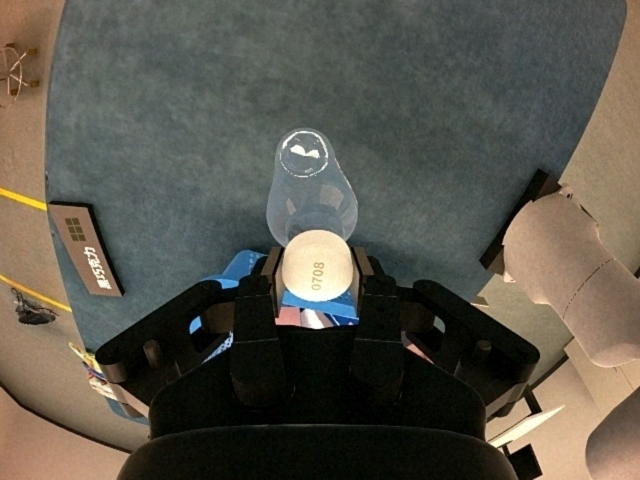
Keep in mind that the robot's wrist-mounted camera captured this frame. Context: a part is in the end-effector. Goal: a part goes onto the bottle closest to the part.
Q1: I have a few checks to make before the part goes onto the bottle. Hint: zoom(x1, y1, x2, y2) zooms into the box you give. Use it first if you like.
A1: zoom(280, 180, 380, 280)
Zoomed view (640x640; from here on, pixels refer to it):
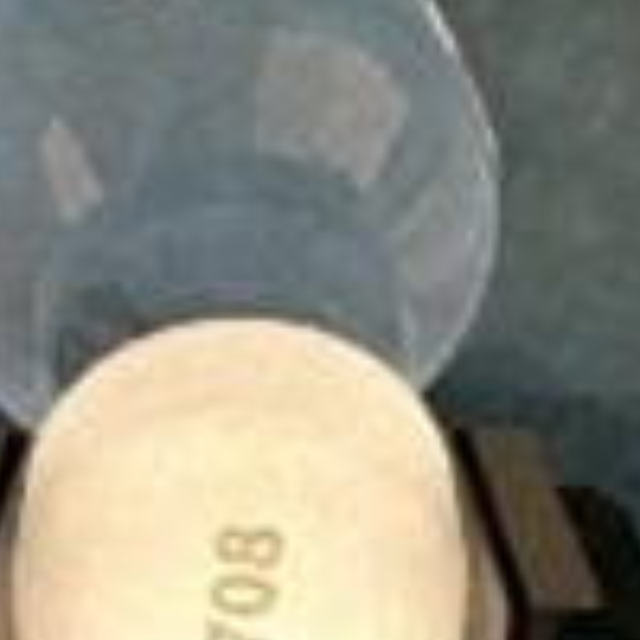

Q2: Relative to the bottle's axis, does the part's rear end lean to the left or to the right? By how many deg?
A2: 4° left

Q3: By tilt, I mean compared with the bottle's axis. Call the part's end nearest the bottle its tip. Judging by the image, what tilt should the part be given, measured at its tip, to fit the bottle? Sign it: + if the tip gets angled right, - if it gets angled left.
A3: -4°

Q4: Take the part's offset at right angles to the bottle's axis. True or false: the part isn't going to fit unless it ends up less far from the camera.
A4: True

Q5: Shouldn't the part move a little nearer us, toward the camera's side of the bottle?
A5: Yes

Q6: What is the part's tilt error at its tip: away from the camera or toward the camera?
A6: The tip is off by 3° away from the camera.

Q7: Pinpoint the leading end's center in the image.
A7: (239, 496)

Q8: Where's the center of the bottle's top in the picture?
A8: (235, 423)

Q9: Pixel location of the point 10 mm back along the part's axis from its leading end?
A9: (240, 568)

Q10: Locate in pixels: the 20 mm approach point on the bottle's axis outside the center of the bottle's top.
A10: (256, 574)

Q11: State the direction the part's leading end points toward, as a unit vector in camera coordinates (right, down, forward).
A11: [-0.01, -0.53, 0.85]

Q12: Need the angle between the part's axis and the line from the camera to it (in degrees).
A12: 35

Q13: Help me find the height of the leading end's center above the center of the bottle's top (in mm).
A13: 4.2

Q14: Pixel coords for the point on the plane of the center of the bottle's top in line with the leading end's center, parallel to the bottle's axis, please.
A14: (235, 466)

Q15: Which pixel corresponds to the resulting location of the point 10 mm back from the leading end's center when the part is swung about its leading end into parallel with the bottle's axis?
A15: (249, 571)
